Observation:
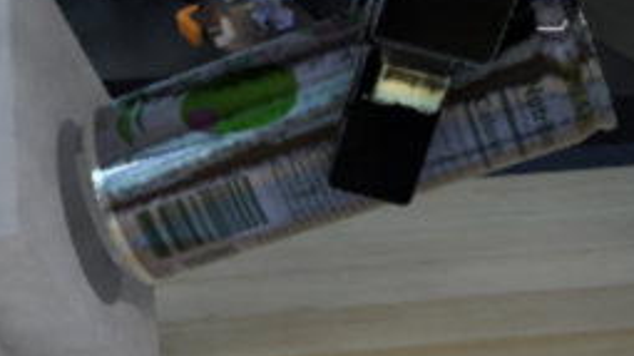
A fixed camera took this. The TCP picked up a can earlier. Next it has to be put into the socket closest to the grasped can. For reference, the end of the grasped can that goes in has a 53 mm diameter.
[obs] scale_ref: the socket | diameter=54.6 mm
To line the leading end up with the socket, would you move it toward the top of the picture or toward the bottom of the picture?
down
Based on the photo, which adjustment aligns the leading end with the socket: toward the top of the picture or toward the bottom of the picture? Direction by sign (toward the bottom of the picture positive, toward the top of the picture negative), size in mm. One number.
1.9
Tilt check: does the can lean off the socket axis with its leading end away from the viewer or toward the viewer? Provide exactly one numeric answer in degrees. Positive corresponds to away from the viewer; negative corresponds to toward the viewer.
1.9
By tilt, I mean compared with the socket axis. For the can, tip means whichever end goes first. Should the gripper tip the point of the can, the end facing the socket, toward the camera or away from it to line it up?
Toward the camera
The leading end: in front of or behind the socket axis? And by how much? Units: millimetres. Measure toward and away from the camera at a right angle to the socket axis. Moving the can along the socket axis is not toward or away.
Can't tell exactly from this view: probably between 2.0 mm in front and 10.0 mm behind. A closer look or another angle would help.
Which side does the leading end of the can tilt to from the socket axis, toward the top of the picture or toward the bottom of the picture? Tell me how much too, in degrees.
down, 5.4°
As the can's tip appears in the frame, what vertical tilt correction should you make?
Tip tilted up
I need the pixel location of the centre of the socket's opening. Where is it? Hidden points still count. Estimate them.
[90, 212]
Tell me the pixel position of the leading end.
[107, 201]
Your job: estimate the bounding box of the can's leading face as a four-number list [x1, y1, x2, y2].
[72, 125, 140, 278]
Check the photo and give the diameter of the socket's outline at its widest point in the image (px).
192 px
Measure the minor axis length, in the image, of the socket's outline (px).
49 px
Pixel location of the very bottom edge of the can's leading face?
[133, 277]
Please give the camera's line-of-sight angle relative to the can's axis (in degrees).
74.2°
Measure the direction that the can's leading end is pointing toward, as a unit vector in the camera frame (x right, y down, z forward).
[-0.90, 0.32, 0.30]
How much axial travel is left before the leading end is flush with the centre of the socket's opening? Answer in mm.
4.8 mm
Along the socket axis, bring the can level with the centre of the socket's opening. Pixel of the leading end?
[92, 205]
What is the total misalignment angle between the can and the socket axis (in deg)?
5.7°
